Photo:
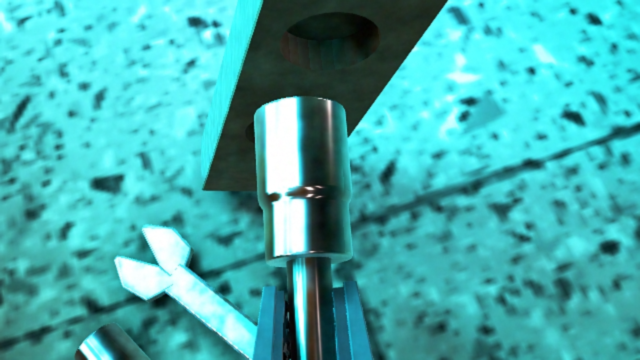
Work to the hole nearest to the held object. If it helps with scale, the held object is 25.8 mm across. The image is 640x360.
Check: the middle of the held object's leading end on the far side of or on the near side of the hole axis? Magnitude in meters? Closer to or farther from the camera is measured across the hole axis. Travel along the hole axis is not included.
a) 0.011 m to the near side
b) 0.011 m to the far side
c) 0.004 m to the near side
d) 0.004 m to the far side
b

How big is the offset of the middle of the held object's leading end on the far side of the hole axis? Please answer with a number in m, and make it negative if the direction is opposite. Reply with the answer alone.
0.011

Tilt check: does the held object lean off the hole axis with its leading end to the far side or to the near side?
near side

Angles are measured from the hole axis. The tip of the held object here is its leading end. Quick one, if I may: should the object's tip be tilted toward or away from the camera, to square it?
Away

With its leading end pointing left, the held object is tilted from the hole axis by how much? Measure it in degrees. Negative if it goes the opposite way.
-1.3

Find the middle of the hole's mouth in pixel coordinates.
[330, 43]

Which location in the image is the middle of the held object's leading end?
[299, 113]

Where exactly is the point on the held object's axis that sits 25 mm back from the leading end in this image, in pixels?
[305, 198]

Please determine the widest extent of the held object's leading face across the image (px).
91

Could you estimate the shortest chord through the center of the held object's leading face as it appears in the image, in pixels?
34

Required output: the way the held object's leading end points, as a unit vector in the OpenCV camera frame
[-0.07, -0.96, 0.27]

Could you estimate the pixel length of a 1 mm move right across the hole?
3.6

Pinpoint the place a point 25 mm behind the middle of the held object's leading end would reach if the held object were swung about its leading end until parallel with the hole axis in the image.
[306, 195]

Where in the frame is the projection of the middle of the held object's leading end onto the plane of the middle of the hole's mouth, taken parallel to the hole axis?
[295, 67]
